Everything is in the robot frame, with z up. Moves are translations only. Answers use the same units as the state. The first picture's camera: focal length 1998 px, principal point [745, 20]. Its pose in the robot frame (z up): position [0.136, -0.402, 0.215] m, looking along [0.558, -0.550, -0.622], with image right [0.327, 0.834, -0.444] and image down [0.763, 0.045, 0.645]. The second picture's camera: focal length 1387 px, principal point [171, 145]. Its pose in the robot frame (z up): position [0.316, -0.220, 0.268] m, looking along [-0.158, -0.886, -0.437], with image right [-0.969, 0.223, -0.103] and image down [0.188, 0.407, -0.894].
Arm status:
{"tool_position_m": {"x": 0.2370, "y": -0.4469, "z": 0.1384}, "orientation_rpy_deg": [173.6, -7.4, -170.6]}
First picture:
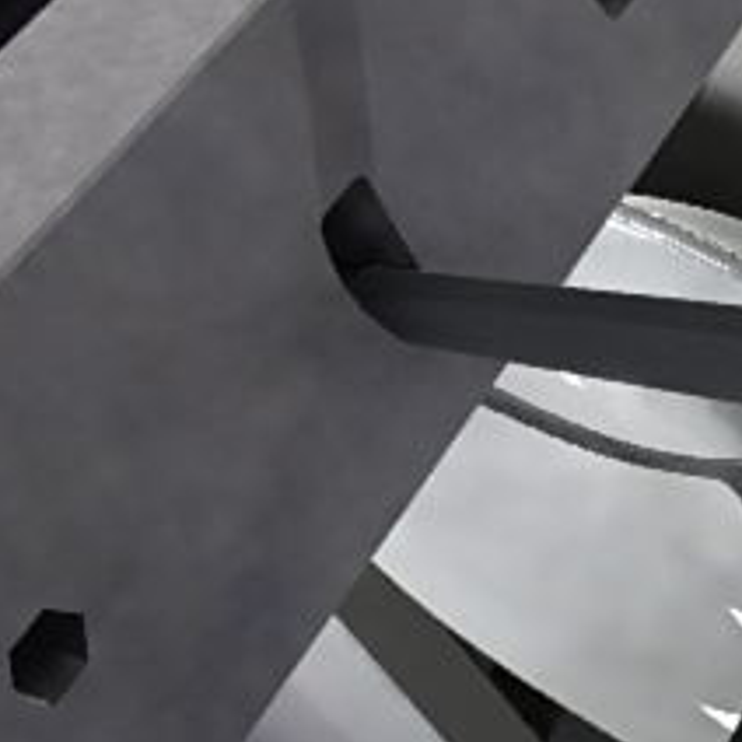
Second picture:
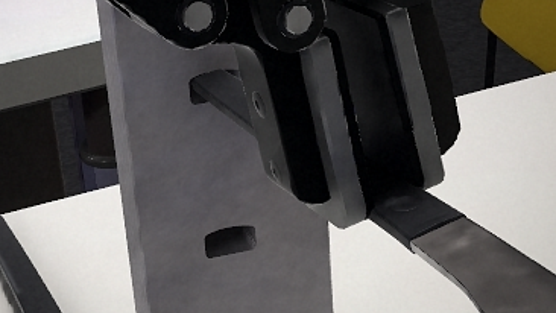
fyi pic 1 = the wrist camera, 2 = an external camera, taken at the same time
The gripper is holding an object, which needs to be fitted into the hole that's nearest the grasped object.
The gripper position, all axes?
{"x": 0.2370, "y": -0.4469, "z": 0.1384}
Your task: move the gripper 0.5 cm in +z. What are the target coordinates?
{"x": 0.2370, "y": -0.4469, "z": 0.1434}
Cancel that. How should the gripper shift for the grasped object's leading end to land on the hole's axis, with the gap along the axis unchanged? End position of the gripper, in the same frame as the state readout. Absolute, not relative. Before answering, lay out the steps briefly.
Now at {"x": 0.2370, "y": -0.4469, "z": 0.1384}
Move by {"x": -0.0029, "y": 0.0000, "z": -0.0035}
x: 0.2370 - 0.0029 = 0.2341
y: -0.4469 + 0.0000 = -0.4469
z: 0.1384 - 0.0035 = 0.1349
So: {"x": 0.2341, "y": -0.4469, "z": 0.1349}
